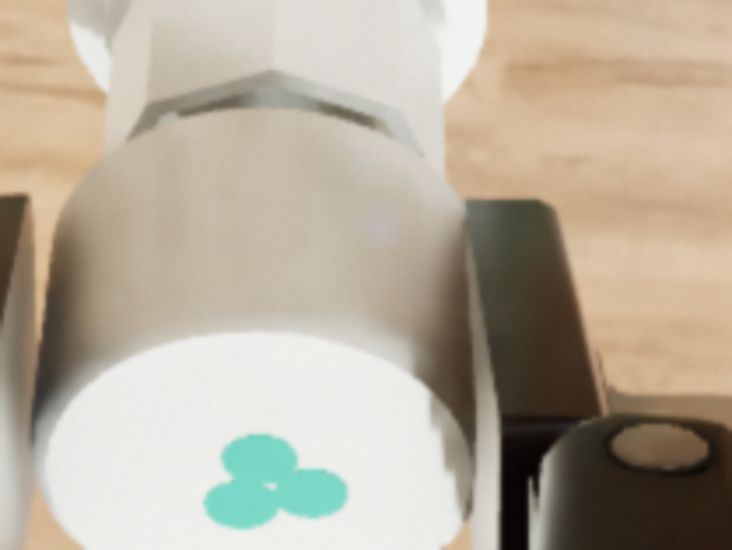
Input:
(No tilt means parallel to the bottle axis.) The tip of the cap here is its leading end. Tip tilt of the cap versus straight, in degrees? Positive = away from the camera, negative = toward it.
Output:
+4.1°
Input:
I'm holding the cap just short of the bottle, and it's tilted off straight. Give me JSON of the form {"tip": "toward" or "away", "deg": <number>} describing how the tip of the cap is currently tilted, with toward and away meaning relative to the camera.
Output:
{"tip": "away", "deg": 4.1}
